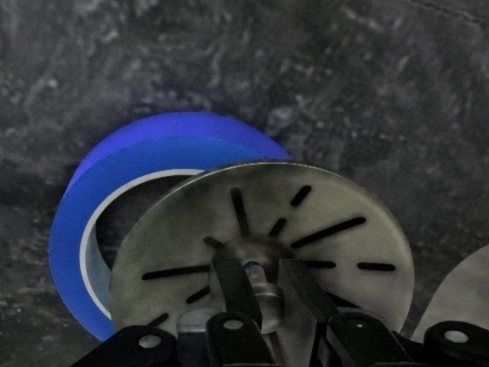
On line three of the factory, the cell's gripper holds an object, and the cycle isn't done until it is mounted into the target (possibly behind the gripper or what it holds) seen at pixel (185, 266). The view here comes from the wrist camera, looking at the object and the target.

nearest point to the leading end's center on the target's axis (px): x=183, y=324
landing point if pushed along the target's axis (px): x=243, y=214
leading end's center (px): x=251, y=268

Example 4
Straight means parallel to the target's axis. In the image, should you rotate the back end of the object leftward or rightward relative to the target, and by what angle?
Leftward, 3°
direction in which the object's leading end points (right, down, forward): [0.00, -0.49, 0.87]
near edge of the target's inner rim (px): x=178, y=174
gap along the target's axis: 34.2 mm

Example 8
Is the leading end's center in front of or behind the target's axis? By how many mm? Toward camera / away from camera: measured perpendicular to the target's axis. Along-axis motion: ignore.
in front, 21.4 mm

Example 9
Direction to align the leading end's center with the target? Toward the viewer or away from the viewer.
away

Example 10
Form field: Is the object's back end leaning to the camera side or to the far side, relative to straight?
The back end leans 2° to the camera side.

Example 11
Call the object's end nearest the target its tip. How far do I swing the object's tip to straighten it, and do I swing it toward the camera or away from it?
2°, toward the camera
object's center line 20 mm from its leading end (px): x=260, y=307
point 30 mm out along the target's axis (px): x=183, y=316
